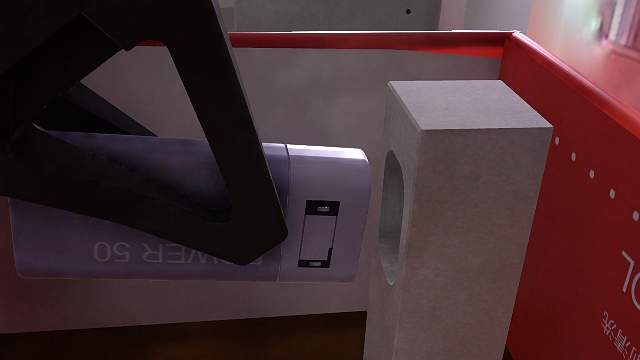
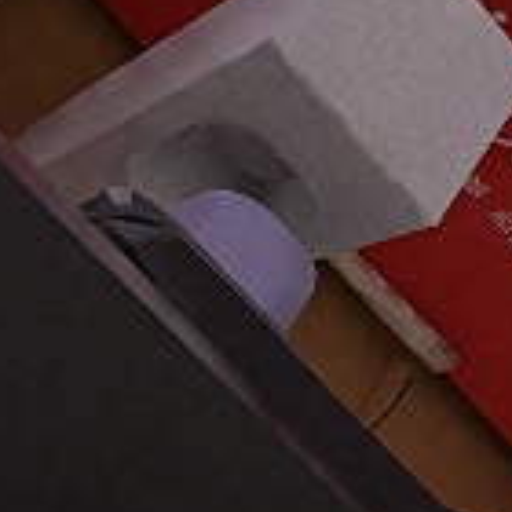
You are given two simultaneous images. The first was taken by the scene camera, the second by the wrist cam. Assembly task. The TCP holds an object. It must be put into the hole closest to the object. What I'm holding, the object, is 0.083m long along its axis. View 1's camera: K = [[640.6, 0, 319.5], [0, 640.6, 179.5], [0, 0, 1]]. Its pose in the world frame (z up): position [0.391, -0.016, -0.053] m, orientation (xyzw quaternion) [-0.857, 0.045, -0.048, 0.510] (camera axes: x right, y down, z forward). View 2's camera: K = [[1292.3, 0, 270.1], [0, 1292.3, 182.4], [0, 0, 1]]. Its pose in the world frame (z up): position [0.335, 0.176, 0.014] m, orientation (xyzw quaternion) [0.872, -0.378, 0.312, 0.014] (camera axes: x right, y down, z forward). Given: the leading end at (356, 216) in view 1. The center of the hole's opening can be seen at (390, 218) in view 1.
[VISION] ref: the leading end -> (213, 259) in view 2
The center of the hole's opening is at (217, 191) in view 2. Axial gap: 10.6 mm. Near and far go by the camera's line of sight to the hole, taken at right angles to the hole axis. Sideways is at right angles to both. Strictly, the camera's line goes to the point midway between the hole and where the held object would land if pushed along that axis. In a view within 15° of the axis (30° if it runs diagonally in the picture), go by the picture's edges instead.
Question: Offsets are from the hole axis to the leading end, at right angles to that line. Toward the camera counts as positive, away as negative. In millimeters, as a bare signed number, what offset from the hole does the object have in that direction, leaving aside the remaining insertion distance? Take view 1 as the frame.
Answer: 6
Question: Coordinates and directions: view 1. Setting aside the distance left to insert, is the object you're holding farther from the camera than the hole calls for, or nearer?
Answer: Nearer
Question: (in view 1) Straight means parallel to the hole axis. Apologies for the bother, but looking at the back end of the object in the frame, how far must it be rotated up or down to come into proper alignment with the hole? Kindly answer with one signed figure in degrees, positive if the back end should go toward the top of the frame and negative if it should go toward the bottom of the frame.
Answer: -4.0°
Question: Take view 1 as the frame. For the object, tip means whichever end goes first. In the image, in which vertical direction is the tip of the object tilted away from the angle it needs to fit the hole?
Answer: Down
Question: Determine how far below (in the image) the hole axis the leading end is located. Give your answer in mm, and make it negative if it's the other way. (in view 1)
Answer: -1
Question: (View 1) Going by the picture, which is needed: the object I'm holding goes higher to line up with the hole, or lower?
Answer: lower
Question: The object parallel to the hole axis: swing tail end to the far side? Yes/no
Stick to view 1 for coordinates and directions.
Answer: Yes
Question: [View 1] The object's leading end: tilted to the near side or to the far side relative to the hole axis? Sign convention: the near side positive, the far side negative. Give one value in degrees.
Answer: -3.6
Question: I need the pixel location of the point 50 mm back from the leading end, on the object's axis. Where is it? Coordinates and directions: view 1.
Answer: (162, 209)
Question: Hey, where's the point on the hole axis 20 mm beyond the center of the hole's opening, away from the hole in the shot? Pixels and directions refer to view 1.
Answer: (318, 221)
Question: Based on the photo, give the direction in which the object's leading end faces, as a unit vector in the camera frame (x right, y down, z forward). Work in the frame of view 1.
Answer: [0.98, 0.05, 0.19]
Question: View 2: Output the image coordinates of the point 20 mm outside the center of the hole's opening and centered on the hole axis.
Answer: (140, 287)
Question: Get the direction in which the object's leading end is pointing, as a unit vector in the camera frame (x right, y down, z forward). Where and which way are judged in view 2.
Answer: [0.46, -0.66, 0.60]
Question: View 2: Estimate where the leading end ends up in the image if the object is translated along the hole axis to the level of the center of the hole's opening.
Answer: (252, 209)
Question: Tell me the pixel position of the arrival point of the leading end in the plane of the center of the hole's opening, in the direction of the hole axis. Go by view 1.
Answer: (395, 215)
